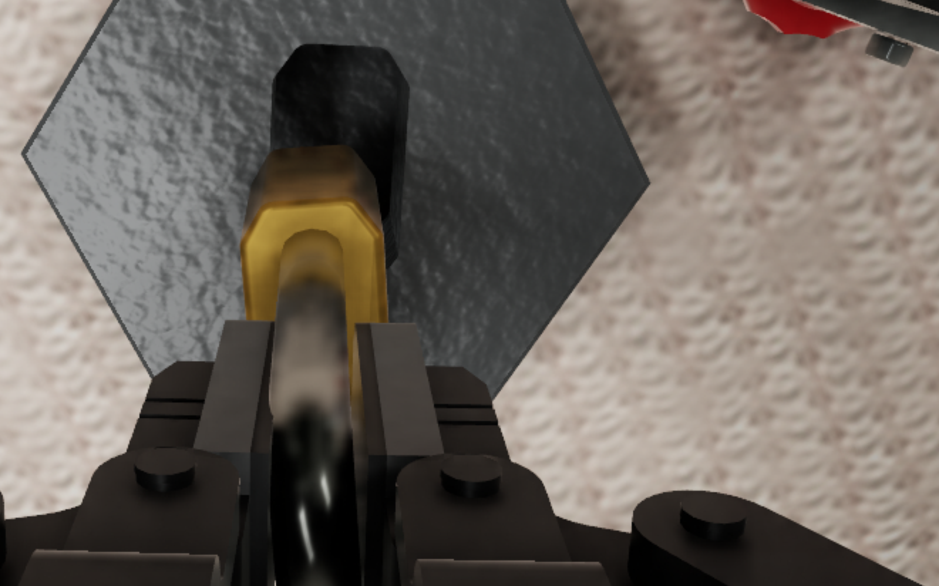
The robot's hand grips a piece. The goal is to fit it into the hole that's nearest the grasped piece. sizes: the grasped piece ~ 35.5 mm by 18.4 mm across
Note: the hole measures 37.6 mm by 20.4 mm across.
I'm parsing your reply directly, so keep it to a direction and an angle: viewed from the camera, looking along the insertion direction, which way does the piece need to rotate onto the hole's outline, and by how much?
clockwise 7°
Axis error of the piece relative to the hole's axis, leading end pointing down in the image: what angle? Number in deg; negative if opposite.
-1
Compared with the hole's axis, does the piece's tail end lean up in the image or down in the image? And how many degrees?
down, 1°
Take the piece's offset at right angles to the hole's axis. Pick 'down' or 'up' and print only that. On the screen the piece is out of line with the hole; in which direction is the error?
down
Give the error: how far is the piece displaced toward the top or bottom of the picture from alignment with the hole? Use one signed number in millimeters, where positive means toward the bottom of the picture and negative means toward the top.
+13 mm
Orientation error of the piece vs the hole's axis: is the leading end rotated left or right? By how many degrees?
0°
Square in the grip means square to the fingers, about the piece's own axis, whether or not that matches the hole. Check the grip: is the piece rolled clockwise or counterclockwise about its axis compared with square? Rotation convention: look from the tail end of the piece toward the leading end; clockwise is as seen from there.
counterclockwise
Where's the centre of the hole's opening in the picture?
[336, 169]
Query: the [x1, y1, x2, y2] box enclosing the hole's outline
[266, 43, 408, 289]
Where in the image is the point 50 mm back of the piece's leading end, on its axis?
[317, 389]
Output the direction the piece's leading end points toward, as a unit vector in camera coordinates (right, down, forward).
[0.00, -0.28, 0.96]
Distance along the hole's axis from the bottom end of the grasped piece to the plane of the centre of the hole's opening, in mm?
Hard to tell when looking along the axis: about 0 to 22 mm. A side view would settle it.
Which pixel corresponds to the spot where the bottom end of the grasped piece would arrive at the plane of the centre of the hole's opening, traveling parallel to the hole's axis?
[318, 251]
